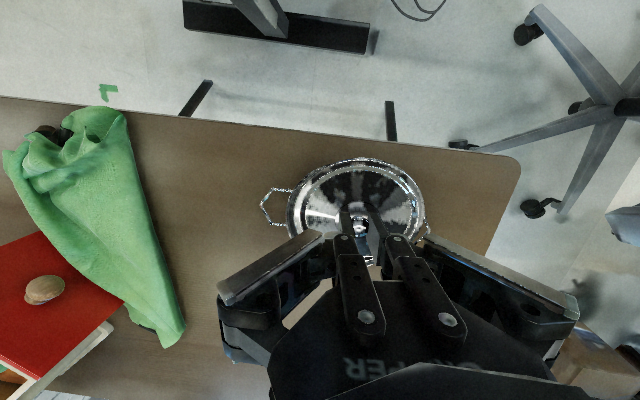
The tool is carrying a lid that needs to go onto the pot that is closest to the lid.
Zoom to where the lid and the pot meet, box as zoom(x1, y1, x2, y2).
zoom(220, 70, 500, 350)
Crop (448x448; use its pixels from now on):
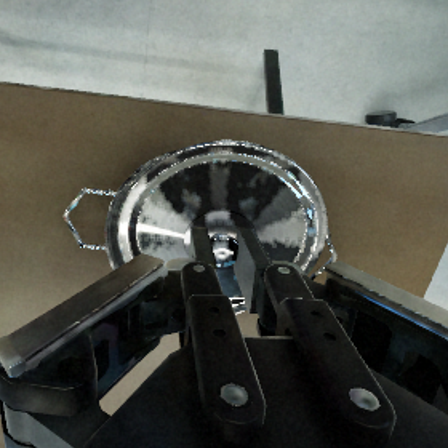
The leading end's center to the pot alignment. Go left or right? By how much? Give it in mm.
Left, 10.4 mm
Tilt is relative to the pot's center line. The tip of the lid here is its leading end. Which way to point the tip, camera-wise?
Away from the camera.
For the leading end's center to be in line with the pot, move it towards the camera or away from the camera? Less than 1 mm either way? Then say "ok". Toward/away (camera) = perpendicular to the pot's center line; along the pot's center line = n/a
Away
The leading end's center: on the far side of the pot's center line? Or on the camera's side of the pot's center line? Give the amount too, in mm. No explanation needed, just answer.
Camera's side, 6.6 mm
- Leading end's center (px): (219, 236)
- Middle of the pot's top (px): (199, 242)
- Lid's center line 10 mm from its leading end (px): (221, 249)
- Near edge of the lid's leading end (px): (208, 140)
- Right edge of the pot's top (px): (298, 231)
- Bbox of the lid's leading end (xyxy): [118, 139, 326, 309]
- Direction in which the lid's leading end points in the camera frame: [0.07, -0.51, 0.86]
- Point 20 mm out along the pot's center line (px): (200, 261)
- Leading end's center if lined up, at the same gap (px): (199, 251)
